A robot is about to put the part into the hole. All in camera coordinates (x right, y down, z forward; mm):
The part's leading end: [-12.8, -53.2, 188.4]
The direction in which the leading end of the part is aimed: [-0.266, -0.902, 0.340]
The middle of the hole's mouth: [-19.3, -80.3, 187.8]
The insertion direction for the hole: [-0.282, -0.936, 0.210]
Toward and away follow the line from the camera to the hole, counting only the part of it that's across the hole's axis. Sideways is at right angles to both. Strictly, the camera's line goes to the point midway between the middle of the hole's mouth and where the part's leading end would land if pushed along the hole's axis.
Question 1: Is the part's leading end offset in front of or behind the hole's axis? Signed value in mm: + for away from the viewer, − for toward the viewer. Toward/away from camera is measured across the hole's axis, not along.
+6.5
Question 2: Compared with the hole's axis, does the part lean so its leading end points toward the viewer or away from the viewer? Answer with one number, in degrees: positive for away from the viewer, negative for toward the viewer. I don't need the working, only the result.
+8
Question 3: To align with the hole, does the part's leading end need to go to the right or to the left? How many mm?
1.7 mm right
